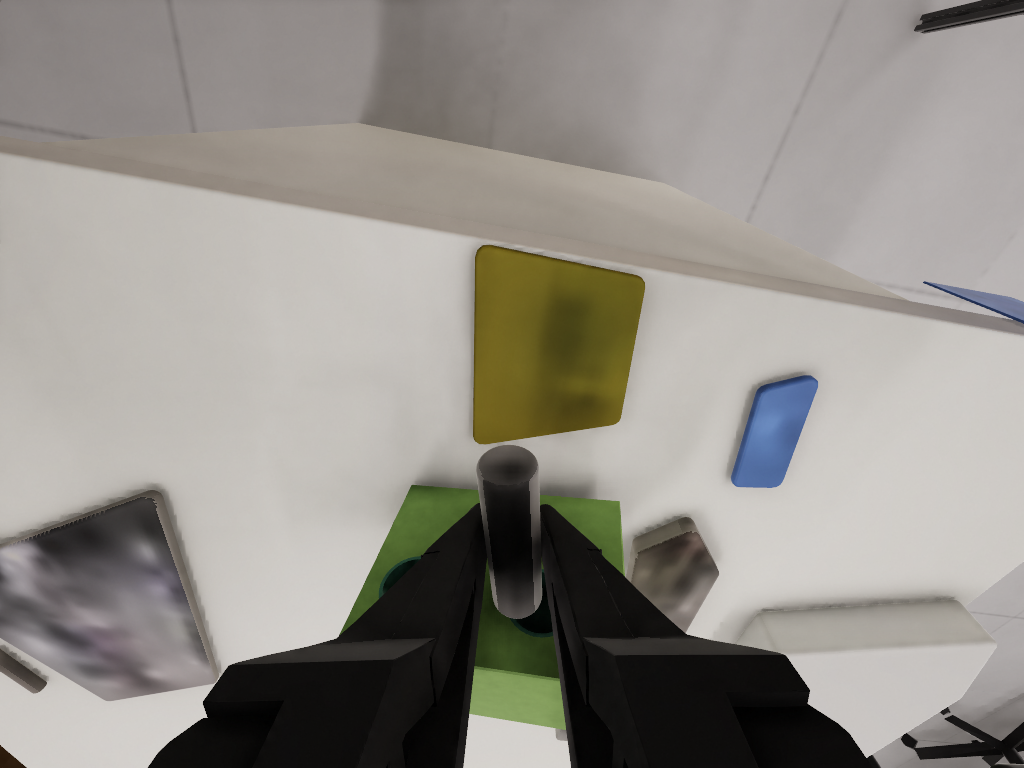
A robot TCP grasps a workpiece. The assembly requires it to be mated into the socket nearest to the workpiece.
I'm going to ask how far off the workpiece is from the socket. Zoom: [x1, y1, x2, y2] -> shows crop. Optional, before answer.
[410, 460, 640, 690]
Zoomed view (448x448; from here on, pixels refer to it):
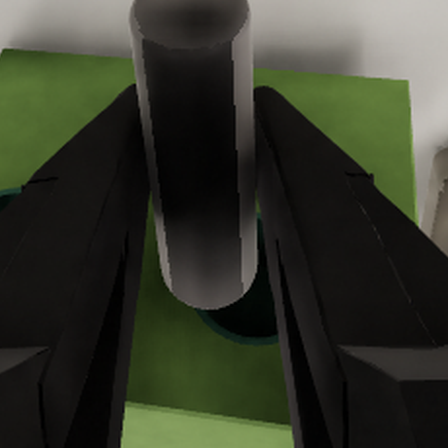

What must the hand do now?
Shift the workpiece 7.7 mm to the right. Then slide it straight in.
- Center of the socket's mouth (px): [255, 274]
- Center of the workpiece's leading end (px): [209, 267]
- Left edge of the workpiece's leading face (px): [162, 269]
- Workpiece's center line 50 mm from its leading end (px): [193, 52]
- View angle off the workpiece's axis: 31 deg
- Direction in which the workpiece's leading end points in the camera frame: [0.05, 0.85, 0.53]
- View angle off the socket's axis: 31 deg
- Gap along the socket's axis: 5.6 mm
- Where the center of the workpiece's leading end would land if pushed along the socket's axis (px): [211, 286]
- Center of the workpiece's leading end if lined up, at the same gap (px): [255, 255]
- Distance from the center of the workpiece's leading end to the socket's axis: 7.9 mm
